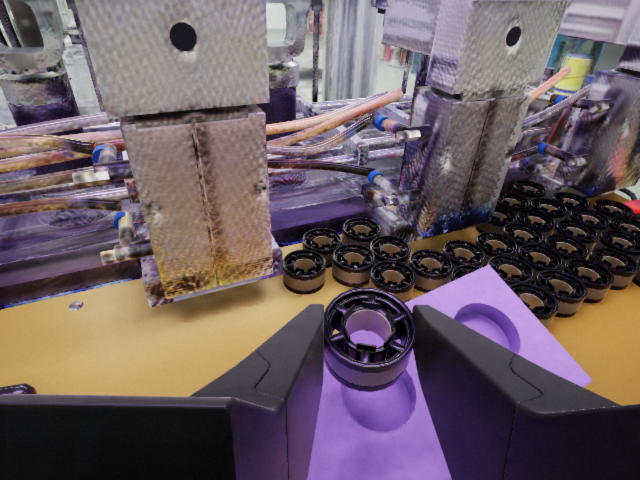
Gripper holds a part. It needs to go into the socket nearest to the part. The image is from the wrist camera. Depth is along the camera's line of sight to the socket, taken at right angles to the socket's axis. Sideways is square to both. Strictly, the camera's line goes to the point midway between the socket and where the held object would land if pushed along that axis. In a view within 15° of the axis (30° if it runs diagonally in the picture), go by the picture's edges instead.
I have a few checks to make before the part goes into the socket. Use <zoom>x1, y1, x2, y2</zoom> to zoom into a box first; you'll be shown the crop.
<zoom>230, 260, 450, 480</zoom>
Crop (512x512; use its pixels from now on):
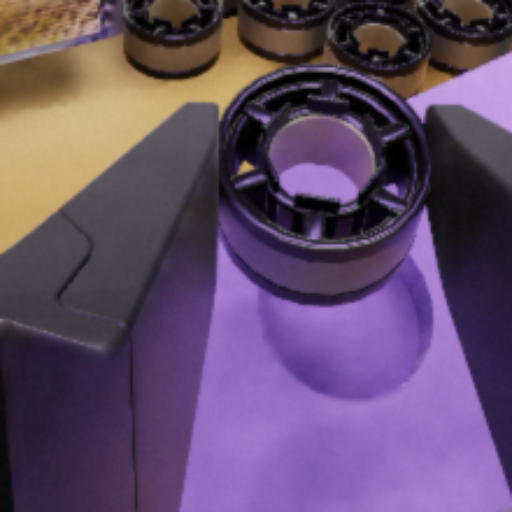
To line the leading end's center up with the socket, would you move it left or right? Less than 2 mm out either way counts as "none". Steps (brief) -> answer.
Leading end at (314, 208), socket at (345, 304)
Gap along the axis ≈ 29.3 mm
Pushed straight in, it lands at (281, 282)
Its miss has a component of 67.1 px left
Scale that way ≈ 6.8 px/mm
Offset = 67.1 / 6.8 = 9.9 mm
Answer: Right
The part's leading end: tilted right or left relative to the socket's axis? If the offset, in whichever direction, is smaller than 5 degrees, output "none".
Right
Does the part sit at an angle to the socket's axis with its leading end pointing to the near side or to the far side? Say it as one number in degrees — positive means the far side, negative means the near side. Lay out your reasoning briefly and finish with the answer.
Leading end at (314, 208)
10 mm back along its center line: (320, 166)
If it were straight, that would be at (328, 176)
The difference has a component of 4.7 px to the far side
At about 7.51 px/mm, that's 4.7 / 7.51 = 0.6 mm
Its back end leans asin(0.6 / 10) = 3° that way, so its leading end points to the near side
Answer: -3
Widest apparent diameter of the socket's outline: 190 px
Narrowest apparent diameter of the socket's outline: 168 px
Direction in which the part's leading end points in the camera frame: [0.01, 0.71, 0.71]
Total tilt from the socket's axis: 9 degrees
